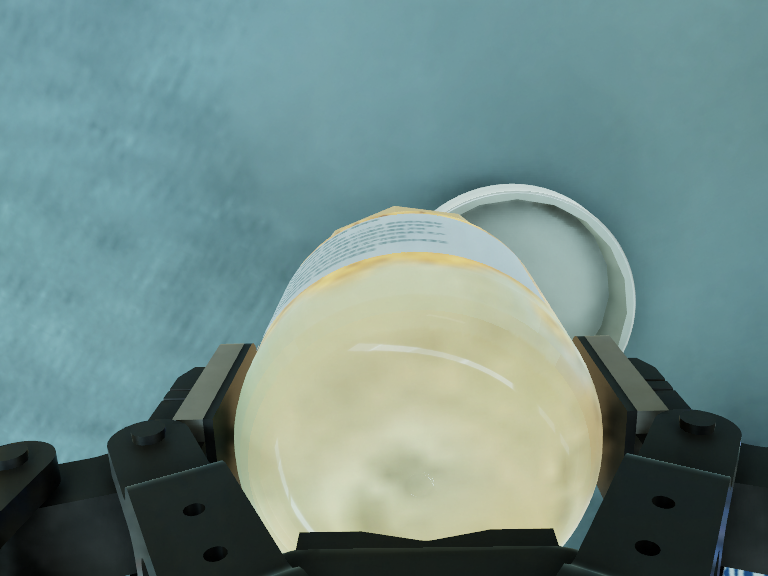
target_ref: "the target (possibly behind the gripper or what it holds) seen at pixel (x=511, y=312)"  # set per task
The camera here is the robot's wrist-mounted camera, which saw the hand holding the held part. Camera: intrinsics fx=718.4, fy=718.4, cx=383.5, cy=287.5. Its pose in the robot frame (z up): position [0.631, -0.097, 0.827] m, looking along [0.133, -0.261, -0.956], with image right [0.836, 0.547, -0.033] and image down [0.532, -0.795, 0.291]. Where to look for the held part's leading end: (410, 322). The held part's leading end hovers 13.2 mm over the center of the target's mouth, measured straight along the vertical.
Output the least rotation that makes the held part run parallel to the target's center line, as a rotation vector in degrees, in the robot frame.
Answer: [0, -1, 0]
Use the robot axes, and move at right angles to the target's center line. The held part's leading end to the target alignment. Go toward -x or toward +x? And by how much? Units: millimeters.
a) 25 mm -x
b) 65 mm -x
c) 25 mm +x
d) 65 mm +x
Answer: c
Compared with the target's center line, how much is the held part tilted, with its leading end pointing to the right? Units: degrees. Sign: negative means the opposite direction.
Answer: -1
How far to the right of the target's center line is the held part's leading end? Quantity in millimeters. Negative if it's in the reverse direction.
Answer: -28
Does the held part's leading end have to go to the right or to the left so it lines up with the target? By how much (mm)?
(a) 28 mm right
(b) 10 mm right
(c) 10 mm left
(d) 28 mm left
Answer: a
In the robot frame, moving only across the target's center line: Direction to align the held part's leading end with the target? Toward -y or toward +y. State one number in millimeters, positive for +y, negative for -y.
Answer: 14
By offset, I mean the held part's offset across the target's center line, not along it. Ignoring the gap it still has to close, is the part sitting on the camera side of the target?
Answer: Yes
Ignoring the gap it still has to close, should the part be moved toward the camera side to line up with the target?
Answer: No
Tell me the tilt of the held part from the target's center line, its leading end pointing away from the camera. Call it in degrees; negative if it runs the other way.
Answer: -1
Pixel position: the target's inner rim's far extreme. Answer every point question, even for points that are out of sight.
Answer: (531, 413)
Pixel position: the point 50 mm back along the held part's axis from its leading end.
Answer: (415, 408)
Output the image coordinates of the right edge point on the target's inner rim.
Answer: (626, 288)
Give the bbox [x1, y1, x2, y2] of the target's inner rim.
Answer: [398, 199, 626, 414]
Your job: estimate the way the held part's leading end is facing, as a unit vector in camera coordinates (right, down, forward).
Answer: [0.01, -0.30, 0.95]
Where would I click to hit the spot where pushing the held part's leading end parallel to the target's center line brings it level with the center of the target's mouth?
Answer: (410, 306)
